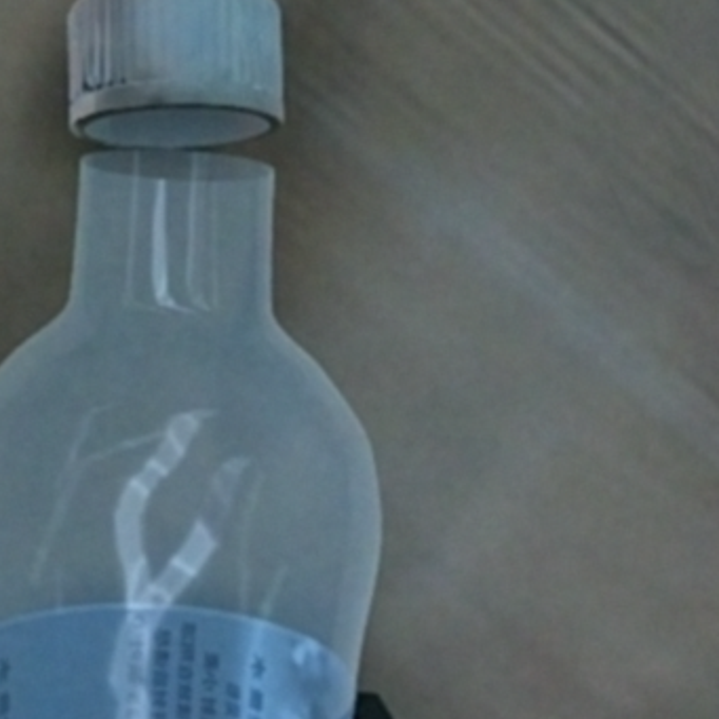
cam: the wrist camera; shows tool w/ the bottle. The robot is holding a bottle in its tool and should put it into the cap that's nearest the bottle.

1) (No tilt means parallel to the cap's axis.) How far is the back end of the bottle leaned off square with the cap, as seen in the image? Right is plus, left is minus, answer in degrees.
-5°
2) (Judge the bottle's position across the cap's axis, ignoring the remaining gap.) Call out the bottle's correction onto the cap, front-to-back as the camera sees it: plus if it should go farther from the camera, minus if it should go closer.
+15 mm
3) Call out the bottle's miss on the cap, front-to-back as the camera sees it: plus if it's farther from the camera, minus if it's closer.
-15 mm
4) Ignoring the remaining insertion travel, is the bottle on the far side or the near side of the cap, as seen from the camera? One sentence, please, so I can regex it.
It is on the near side.
